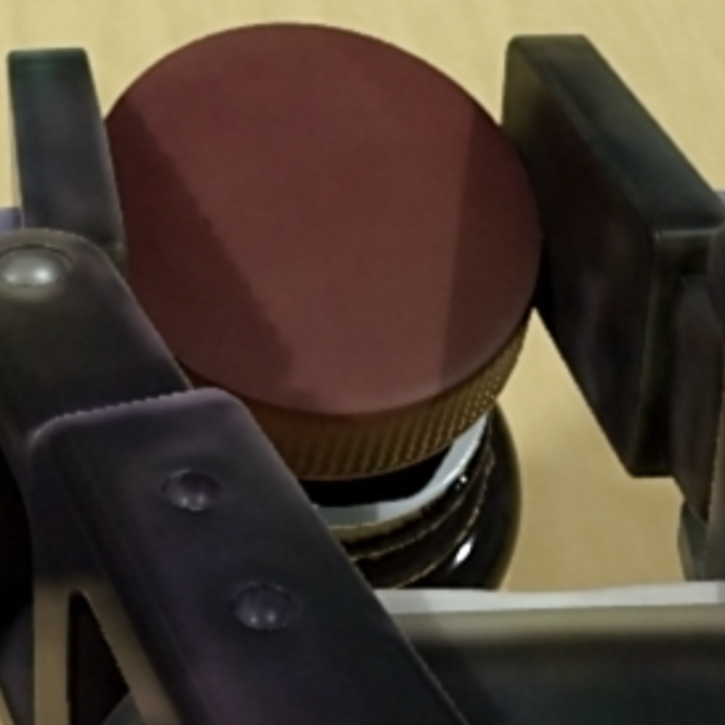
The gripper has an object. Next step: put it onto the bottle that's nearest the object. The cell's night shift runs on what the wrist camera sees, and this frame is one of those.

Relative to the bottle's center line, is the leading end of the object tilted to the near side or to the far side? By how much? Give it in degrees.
Far side, 1.4°
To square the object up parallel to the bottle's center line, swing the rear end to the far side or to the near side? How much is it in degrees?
Far side, 1.4°
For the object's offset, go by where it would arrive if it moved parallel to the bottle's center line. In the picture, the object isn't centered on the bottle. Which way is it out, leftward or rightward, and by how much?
Leftward, 2.9 mm
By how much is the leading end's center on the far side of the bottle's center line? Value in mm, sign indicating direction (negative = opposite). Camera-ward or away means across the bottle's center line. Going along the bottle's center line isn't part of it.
-5.5
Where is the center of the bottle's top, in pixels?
[318, 363]
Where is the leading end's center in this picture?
[296, 262]
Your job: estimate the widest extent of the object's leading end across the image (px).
464 px
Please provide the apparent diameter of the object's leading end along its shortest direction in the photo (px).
390 px
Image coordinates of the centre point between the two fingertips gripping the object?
[284, 133]
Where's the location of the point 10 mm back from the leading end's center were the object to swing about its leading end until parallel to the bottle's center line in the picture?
[301, 201]
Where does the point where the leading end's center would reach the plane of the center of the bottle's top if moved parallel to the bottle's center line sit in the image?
[286, 407]
